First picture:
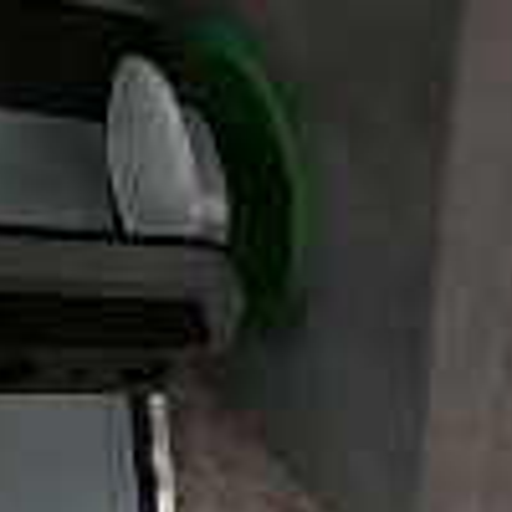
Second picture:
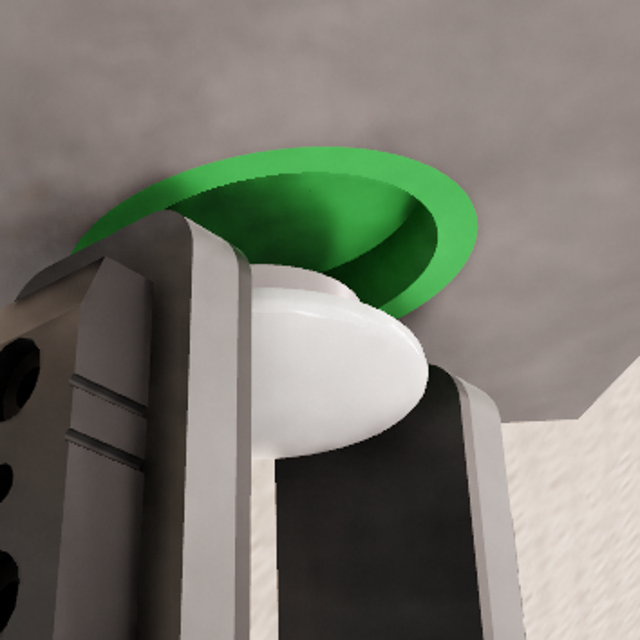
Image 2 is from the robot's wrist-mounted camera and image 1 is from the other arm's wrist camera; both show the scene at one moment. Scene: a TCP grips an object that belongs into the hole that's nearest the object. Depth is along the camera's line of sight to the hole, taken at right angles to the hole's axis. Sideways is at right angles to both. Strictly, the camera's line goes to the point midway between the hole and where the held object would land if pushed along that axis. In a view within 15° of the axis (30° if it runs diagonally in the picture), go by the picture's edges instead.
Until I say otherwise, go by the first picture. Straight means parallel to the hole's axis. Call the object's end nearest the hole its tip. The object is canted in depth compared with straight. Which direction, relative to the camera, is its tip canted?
Toward the camera

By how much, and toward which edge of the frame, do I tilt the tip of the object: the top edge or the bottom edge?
4° toward the top edge

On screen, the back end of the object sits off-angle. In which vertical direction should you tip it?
Down

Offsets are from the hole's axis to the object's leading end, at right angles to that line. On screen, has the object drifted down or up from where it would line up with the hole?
Down

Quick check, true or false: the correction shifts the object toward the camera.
True

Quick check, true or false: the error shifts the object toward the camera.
False

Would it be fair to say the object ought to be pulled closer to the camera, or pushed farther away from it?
pulled
